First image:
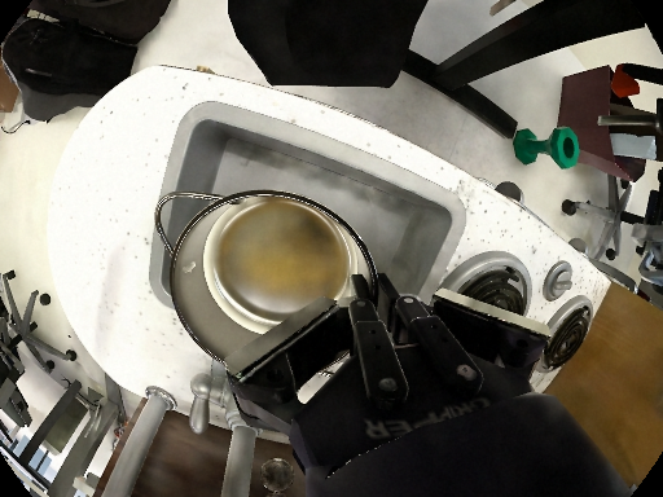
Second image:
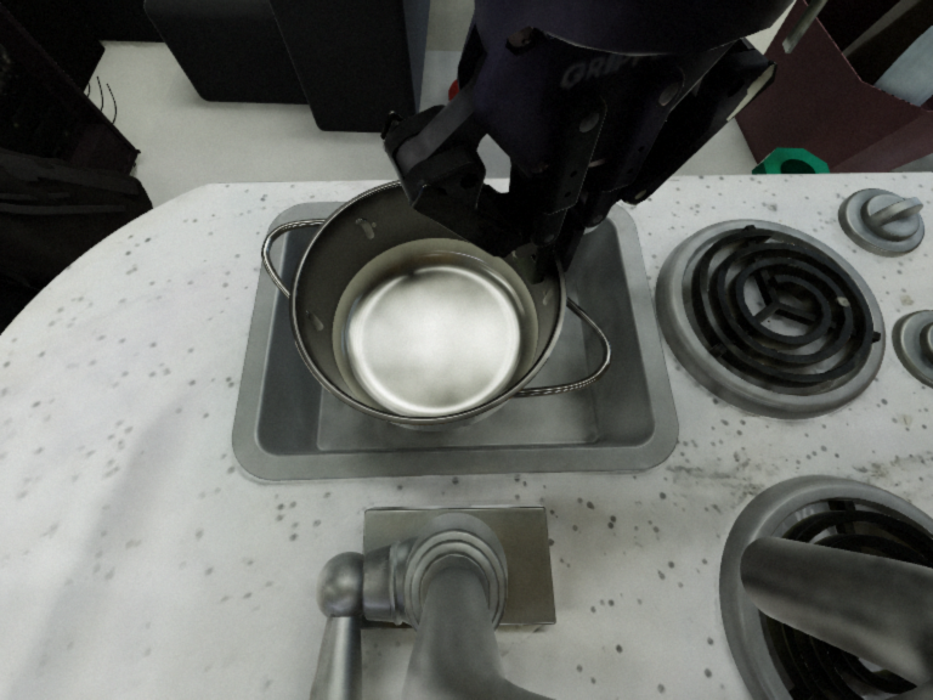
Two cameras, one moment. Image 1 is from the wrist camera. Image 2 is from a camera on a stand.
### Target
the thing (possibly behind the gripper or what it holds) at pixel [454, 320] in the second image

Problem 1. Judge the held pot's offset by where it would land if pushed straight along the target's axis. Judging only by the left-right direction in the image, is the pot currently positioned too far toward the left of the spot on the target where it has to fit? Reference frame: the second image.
Yes
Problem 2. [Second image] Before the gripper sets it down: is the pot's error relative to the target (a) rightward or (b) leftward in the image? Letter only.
b
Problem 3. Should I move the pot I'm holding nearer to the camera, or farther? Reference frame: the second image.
I should move it farther.
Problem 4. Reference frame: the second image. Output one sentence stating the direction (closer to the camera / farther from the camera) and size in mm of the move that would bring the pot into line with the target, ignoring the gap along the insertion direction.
Move it 10.4 mm farther from the camera.
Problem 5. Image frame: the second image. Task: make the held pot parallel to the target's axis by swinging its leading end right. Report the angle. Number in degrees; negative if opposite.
-0.5
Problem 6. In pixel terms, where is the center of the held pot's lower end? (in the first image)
(280, 264)
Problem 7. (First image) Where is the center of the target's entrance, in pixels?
(297, 255)
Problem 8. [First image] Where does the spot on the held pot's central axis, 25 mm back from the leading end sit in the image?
(276, 277)
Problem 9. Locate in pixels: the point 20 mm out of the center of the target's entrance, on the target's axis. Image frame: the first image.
(296, 264)
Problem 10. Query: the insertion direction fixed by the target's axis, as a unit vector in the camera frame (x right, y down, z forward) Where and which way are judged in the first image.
[-0.07, -0.31, 0.95]
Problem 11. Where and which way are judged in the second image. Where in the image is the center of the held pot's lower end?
(437, 335)
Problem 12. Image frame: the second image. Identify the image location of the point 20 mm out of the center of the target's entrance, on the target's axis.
(453, 306)
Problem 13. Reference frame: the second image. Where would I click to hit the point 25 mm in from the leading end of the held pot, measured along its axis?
(435, 318)
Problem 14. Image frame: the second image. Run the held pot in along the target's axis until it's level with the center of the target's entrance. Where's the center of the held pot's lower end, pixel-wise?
(438, 337)
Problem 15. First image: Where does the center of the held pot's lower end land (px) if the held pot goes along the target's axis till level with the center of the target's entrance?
(281, 263)
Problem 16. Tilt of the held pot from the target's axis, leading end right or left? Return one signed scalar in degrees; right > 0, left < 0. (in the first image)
+0.5
